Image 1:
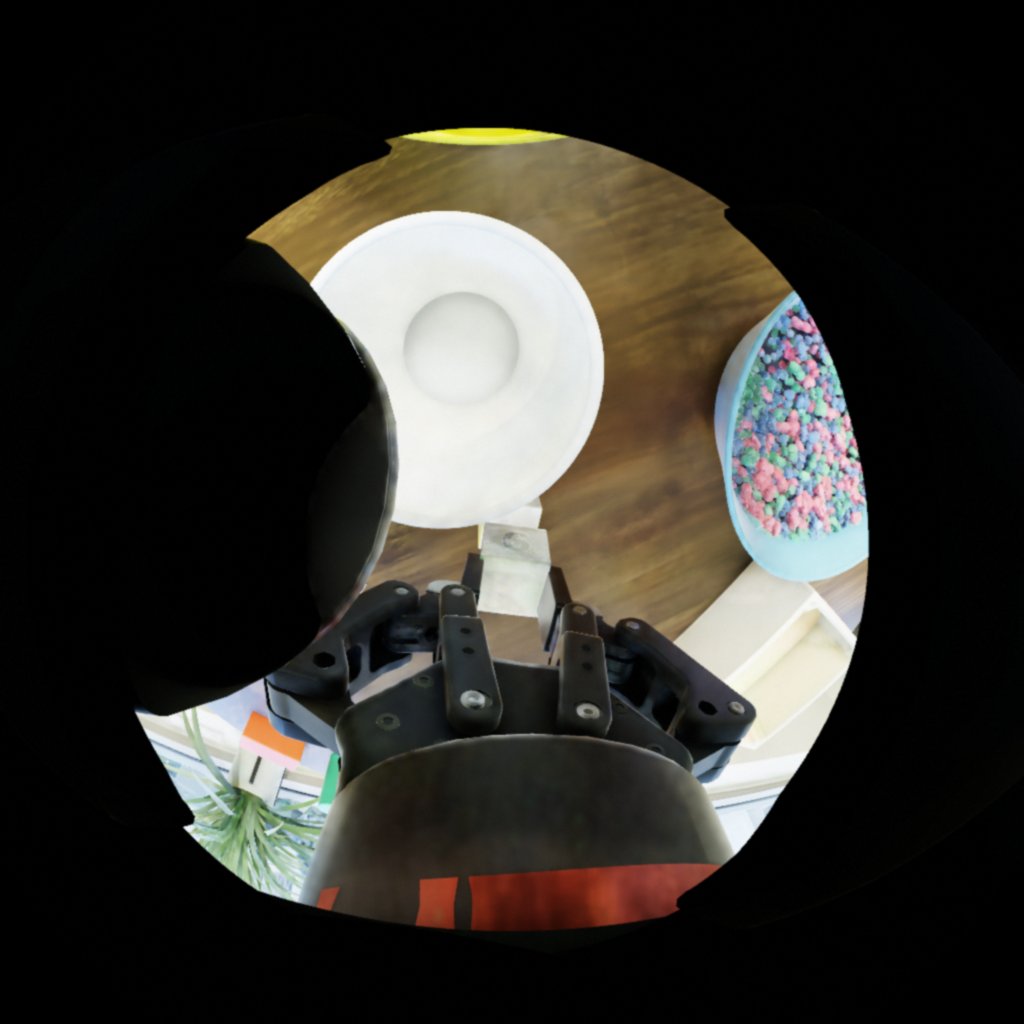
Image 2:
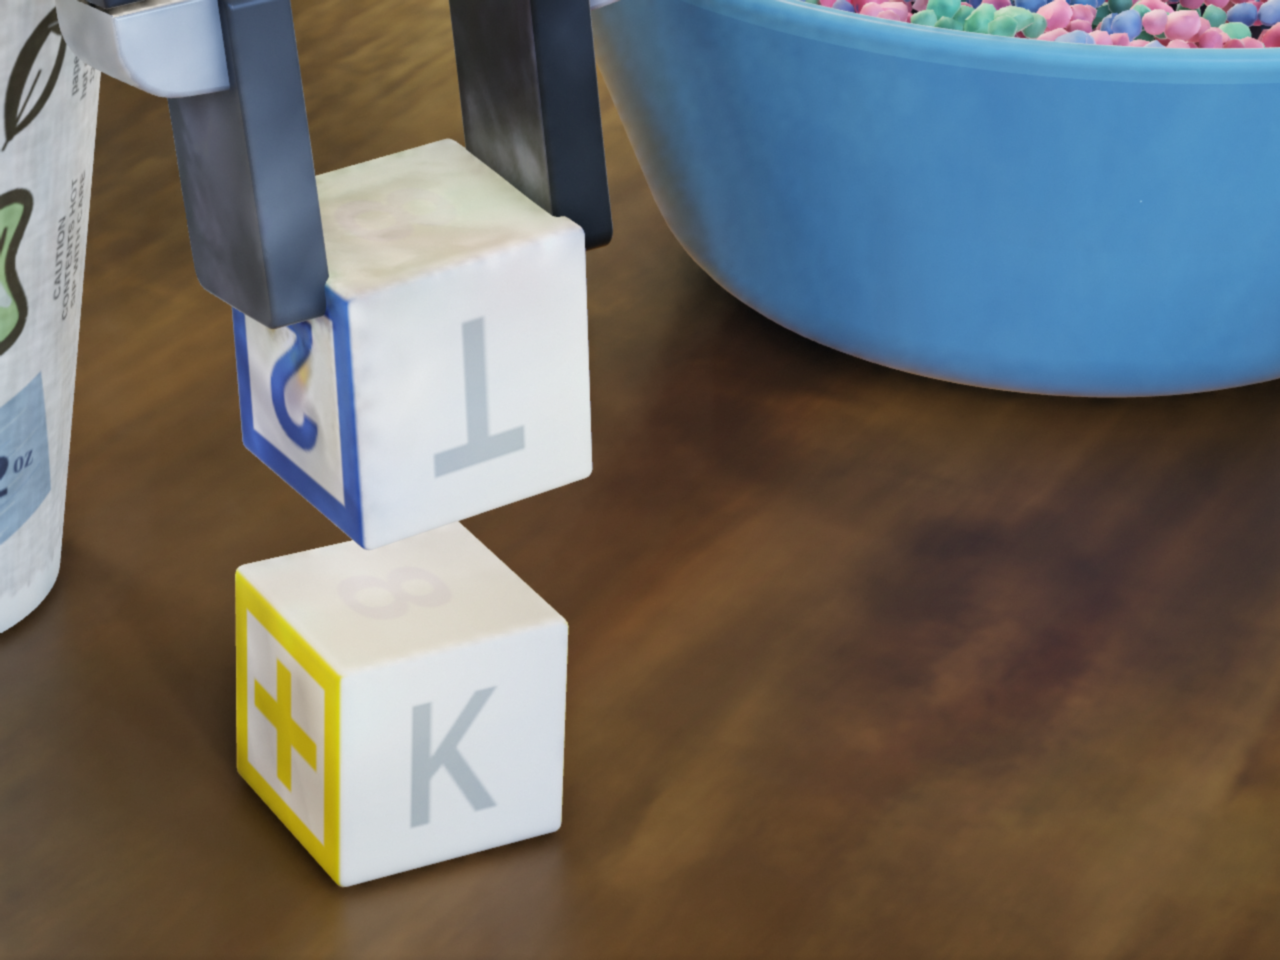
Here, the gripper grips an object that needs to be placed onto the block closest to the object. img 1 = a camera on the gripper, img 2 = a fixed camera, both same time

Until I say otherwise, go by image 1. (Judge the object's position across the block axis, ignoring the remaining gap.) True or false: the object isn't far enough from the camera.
False
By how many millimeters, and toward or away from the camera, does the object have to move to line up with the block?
2.7 mm toward the camera.
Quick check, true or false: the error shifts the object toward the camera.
False
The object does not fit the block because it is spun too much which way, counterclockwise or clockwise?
counterclockwise
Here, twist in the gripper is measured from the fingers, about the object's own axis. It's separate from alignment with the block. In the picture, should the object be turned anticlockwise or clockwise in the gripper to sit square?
clockwise
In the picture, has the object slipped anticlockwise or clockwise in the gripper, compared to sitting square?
anticlockwise
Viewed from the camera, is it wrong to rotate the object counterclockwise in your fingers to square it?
Yes
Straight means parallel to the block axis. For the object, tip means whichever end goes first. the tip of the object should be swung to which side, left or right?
left
